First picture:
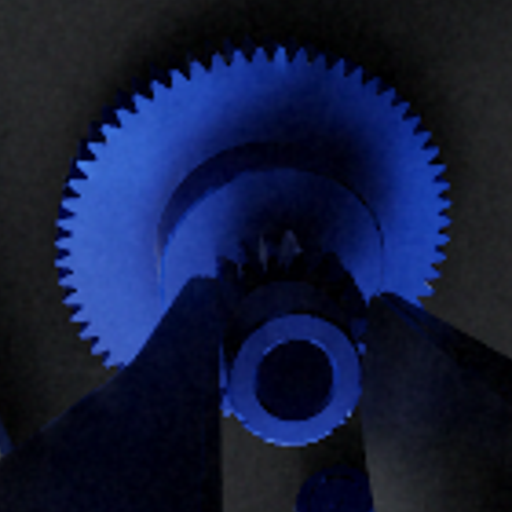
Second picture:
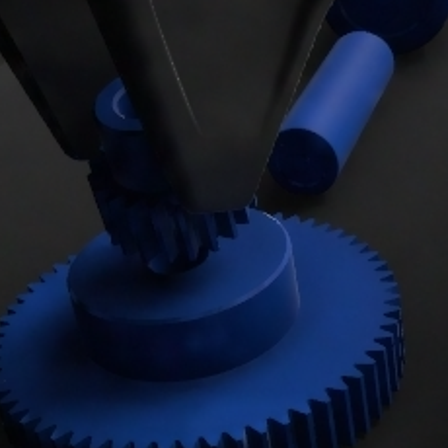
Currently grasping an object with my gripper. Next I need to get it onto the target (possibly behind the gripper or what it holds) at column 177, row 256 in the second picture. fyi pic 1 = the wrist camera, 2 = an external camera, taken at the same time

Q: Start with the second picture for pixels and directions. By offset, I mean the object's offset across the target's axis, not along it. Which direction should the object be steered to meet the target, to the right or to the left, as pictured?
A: It should be steered to the left.
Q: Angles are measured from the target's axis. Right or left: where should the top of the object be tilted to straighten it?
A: right
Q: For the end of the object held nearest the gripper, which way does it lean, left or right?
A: left
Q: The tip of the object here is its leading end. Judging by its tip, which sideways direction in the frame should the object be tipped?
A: Left
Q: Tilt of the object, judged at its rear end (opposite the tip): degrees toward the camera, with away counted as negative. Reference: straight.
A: 12.0°
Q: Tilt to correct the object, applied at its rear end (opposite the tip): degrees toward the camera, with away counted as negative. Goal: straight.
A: -12.0°
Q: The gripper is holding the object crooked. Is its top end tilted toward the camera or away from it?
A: toward
